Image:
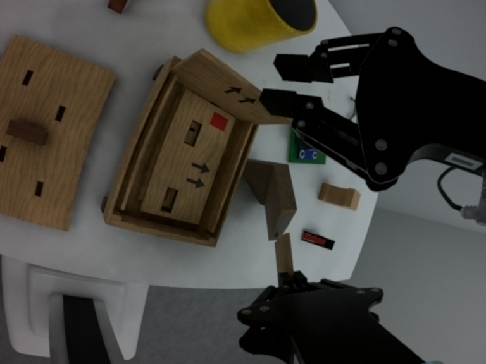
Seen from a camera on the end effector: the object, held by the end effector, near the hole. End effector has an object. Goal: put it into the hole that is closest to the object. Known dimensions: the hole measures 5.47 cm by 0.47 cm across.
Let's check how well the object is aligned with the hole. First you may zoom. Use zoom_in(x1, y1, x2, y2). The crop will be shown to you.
zoom_in(230, 200, 330, 300)
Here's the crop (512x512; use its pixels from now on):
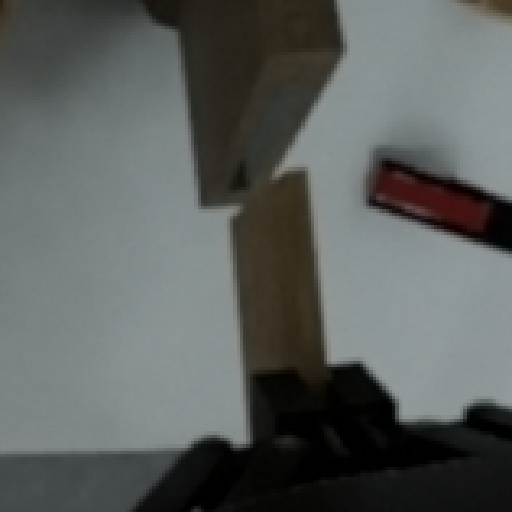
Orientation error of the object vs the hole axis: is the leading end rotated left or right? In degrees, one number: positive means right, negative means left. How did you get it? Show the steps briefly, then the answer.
Leading end at (263, 195)
20 mm back along its center line: (274, 303)
If it were straight, that would be at (277, 301)
The difference has a component of 3.6 px left
At about 5.62 px/mm, that's 3.6 / 5.62 = 0.6 mm
Its tail end leans asin(0.6 / 20) = 2° that way, so its leading end points right
Answer: 2
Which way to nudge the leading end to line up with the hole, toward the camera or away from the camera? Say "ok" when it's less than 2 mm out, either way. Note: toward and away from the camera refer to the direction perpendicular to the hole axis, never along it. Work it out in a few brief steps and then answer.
Leading end at (263, 195), hole at (258, 150)
Gap along the axis ≈ 8.9 mm
Pushed straight in, it lands at (257, 150)
Its miss has a component of 0.5 px toward the camera
Scale that way ≈ 1.58 px/mm
Offset = 0.5 / 1.58 = 0.3 mm
Answer: ok
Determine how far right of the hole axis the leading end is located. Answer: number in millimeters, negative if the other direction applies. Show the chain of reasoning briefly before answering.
Leading end at (263, 195), hole at (258, 150)
Gap along the axis ≈ 8.9 mm
Pushed straight in, it lands at (257, 150)
Its miss has a component of 1.6 px left
Scale that way ≈ 5.41 px/mm
Offset = 1.6 / 5.41 = 0.3 mm
Answer: -0.3
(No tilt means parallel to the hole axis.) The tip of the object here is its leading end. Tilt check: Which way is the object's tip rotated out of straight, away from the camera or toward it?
The tip is rotated 7° toward the camera.
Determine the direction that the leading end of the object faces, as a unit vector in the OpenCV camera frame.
[-0.06, -0.92, 0.39]
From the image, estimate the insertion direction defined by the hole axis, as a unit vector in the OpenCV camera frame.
[-0.07, -0.87, 0.50]
